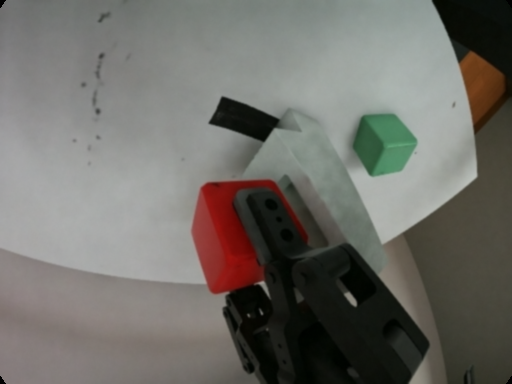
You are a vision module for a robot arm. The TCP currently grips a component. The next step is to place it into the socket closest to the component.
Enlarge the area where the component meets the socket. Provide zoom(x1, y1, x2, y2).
zoom(200, 100, 430, 330)
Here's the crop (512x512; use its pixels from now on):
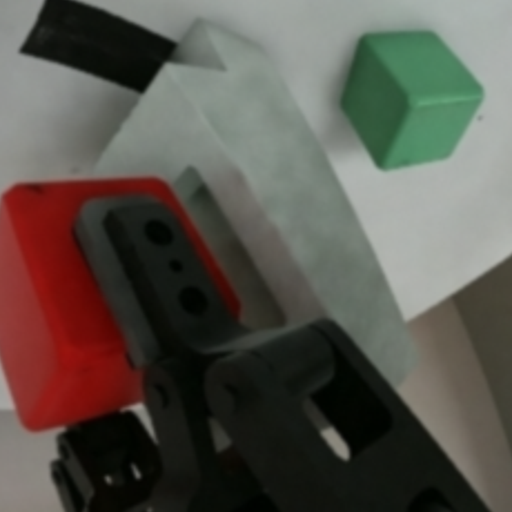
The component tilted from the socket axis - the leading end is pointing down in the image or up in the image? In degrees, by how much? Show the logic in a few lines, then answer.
Leading end at (169, 290)
30 mm back along its center line: (74, 307)
If it were straight, that would be at (83, 315)
The difference has a component of 9.4 px up in the image
At about 3.91 px/mm, that's 9.4 / 3.91 = 2.4 mm
Its tail end leans asin(2.4 / 30) = 5° that way, so its leading end points down in the image
Answer: 5 deg down
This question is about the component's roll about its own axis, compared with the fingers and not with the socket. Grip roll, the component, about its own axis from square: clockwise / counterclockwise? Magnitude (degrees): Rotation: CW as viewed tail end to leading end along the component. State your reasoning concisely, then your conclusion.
Across its leading end, its midline runs from (136, 228) to (206, 360)
Square in the fingers, that would run from (139, 223) to (201, 364)
So it's rolled about 7° counterclockwise
Answer: 7 deg counterclockwise
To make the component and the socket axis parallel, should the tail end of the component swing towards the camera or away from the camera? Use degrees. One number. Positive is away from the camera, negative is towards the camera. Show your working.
If it were straight, the component would be seen about 48° from end-on
It's seen about 55° from end-on
Its tail end leans 55 - 48 = 7° away from the camera, so its leading end points towards the camera
Answer: -7
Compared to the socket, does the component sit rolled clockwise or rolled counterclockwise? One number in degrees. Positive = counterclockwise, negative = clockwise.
8
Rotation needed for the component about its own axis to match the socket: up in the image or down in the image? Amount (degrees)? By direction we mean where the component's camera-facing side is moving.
8 deg down
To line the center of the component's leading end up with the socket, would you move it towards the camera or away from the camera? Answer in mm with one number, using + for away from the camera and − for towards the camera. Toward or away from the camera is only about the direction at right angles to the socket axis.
0.4
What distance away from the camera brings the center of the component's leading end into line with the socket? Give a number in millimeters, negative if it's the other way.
0.4
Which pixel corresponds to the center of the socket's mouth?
(184, 285)
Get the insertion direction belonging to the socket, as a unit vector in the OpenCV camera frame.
[0.77, -0.10, 0.63]
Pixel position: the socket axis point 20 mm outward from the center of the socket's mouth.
(134, 301)
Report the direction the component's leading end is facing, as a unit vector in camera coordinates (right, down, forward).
[0.86, -0.07, 0.51]
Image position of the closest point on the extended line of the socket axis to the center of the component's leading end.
(168, 290)
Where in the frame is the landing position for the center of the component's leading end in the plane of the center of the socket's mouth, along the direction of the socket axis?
(185, 285)
